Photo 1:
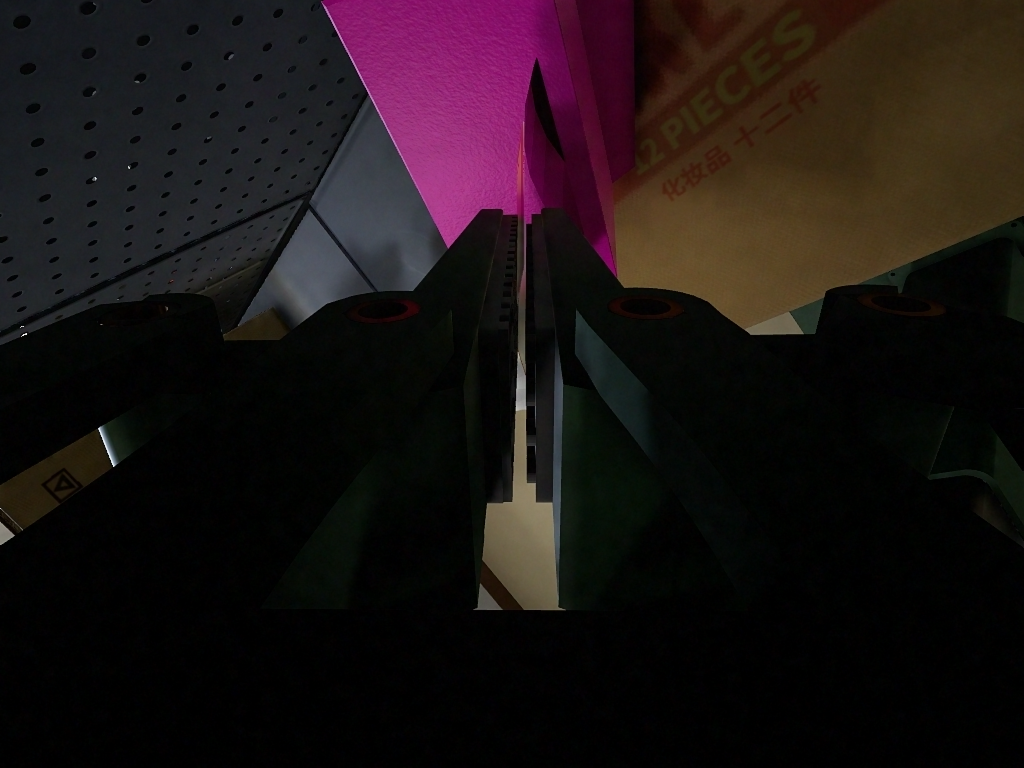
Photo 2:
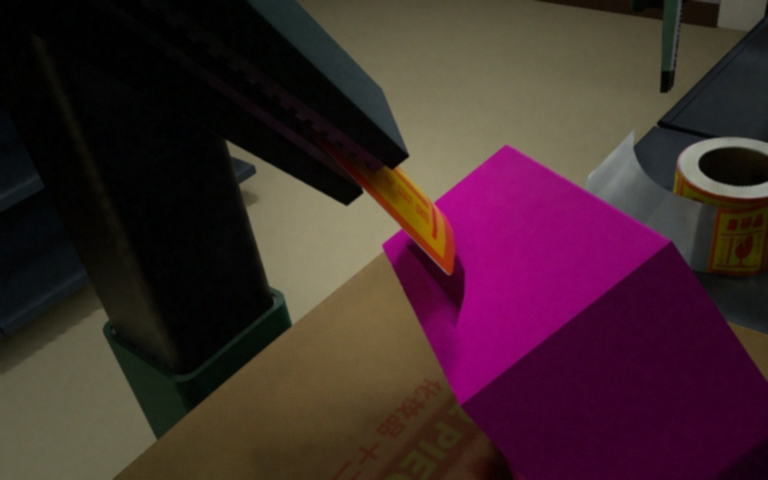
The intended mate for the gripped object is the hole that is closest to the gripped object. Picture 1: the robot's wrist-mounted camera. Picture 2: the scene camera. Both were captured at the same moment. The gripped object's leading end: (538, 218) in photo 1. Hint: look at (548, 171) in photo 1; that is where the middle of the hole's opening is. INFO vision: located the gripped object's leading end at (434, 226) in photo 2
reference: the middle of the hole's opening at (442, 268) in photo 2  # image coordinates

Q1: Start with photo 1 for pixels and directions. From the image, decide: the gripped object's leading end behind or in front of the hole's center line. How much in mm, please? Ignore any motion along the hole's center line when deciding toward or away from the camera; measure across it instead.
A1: 9.6 mm behind

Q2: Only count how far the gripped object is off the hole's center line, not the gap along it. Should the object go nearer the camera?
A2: Yes

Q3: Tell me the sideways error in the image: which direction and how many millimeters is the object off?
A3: Left, 1.6 mm

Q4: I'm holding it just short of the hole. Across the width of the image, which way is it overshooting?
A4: To the left.

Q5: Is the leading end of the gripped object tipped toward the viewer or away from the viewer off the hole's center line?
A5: away

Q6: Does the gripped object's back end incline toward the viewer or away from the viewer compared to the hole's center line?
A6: toward

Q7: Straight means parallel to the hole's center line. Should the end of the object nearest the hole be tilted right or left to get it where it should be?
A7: right

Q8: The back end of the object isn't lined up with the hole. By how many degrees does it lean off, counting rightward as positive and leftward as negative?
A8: +3.1°
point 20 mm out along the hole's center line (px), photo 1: (545, 223)
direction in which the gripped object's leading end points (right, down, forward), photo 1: [0.01, -0.77, 0.63]
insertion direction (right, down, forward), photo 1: [0.07, -0.81, 0.58]
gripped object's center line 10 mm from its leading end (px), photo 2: (407, 198)
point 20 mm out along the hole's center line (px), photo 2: (390, 205)
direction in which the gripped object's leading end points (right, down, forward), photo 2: [0.66, 0.66, 0.36]
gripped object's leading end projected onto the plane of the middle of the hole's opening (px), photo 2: (449, 245)
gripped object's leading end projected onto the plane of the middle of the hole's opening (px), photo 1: (539, 203)

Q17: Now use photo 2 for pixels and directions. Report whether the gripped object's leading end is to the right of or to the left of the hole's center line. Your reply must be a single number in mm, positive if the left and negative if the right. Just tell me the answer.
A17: -4.7

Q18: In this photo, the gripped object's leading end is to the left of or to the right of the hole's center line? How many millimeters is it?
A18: 4.7 mm right
